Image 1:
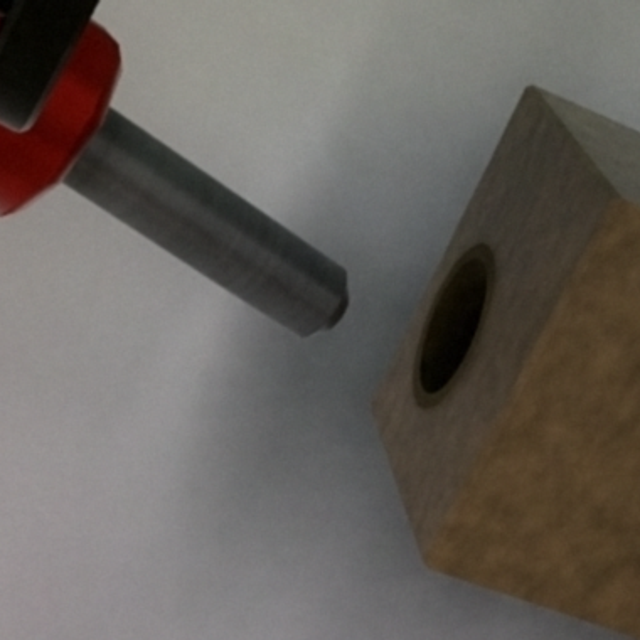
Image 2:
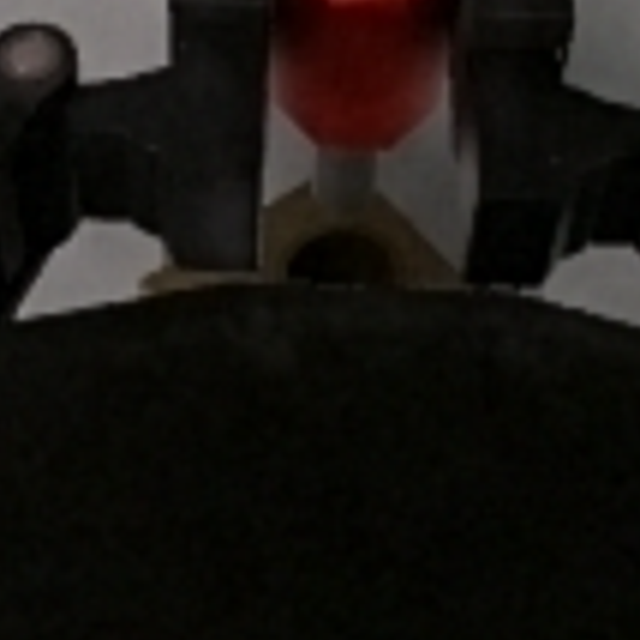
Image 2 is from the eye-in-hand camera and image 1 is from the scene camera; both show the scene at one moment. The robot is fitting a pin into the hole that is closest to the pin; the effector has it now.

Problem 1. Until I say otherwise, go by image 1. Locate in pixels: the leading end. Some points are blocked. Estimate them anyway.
(334, 311)
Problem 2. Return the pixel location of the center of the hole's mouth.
(452, 325)
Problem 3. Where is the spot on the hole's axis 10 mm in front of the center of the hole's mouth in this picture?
(344, 284)
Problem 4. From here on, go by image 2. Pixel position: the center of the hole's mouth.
(340, 274)
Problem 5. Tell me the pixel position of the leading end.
(342, 191)
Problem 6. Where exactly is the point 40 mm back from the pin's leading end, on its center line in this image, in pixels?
(362, 11)
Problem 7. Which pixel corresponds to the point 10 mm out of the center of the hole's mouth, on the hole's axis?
(337, 219)
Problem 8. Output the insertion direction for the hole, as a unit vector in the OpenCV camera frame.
[0.07, 0.69, 0.72]
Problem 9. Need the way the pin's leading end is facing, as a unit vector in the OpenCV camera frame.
[0.00, 0.49, 0.87]
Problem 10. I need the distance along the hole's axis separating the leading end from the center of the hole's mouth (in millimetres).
8.8 mm
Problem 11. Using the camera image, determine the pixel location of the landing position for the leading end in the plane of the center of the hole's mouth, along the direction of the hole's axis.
(344, 239)
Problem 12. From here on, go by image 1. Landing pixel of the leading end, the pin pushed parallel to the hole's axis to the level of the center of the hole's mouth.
(427, 347)
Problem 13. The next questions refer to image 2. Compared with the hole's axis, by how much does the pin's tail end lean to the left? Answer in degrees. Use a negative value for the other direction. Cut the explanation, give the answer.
-4
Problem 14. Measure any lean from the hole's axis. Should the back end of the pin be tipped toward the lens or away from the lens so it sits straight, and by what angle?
Away from the lens, 15°
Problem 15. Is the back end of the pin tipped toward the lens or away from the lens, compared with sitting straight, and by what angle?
Toward the lens, 15°
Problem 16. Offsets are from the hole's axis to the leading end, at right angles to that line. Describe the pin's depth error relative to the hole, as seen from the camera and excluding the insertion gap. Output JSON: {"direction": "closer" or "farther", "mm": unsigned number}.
{"direction": "farther", "mm": 4.7}
